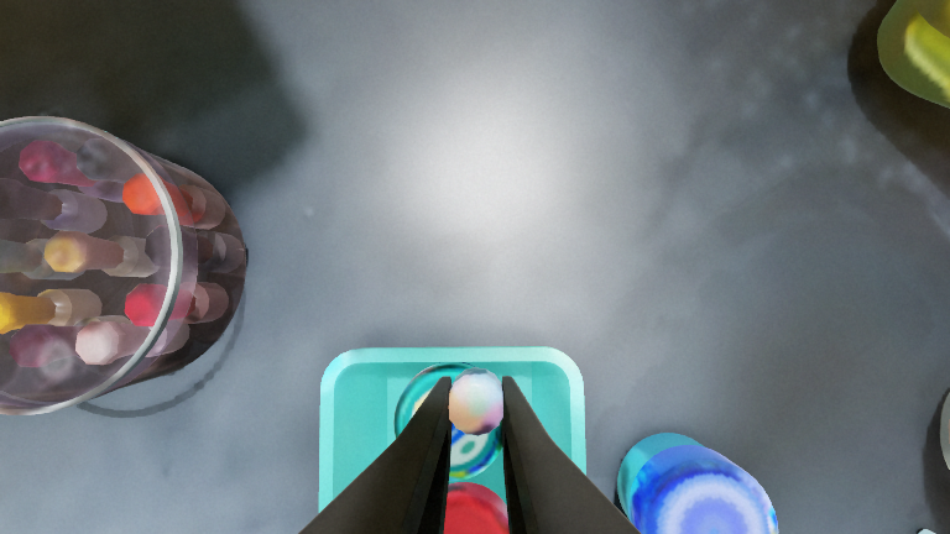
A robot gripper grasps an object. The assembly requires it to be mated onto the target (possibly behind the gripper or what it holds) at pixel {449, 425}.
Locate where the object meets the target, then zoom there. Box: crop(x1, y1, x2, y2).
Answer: crop(380, 204, 710, 534)
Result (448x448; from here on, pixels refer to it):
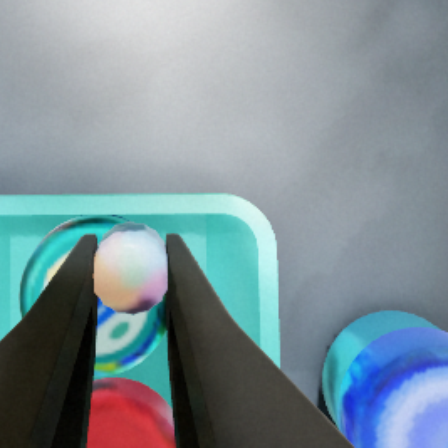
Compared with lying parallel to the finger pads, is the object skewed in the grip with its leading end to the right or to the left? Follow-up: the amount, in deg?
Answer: 0 degrees
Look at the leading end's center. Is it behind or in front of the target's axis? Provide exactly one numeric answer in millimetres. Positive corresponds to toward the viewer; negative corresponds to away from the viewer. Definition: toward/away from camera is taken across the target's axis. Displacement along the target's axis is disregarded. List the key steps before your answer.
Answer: Leading end at [131, 258], target at [95, 300]
Gap along the axis ≈ 0.4 mm
Pushed straight on, it lands at [131, 257]
Its miss has a component of 48.0 px toward the viewer
Scale that way ≈ 4.42 px/mm
Offset = 48.0 / 4.42 = 10.9 mm
=> 10.9
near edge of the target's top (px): [105, 223]
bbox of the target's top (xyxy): [19, 223, 170, 379]
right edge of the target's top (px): [171, 311]
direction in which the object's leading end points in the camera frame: [0.03, 0.04, 1.00]
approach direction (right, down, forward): [0.01, 0.06, 1.00]
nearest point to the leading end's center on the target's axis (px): [94, 301]
